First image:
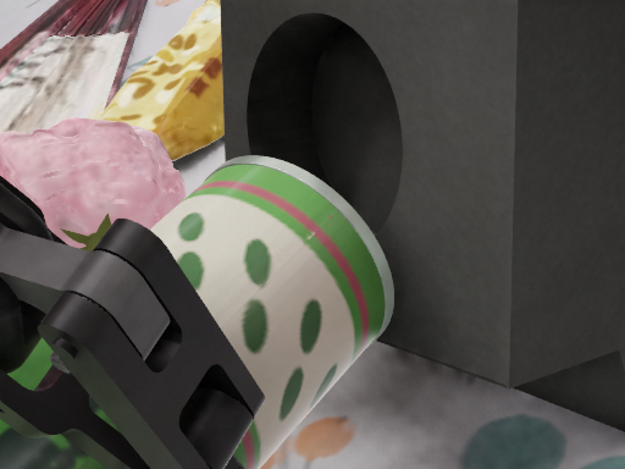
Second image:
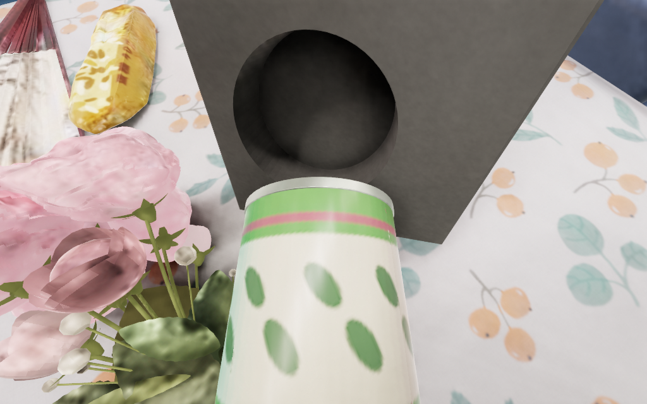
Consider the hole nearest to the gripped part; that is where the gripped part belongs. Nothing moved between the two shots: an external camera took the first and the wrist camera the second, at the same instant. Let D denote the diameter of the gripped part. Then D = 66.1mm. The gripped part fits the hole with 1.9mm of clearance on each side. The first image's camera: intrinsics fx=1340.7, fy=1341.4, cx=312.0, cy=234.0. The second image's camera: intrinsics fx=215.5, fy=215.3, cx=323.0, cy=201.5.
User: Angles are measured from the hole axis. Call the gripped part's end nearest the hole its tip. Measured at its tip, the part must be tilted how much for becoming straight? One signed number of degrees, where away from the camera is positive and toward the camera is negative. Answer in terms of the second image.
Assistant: +18°

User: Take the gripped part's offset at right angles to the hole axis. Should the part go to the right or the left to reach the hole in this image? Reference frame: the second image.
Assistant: The left

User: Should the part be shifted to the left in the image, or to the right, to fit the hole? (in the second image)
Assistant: It should be shifted to the left.

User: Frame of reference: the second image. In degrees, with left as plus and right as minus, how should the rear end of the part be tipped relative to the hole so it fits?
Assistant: +18°

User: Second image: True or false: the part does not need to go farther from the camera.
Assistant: True
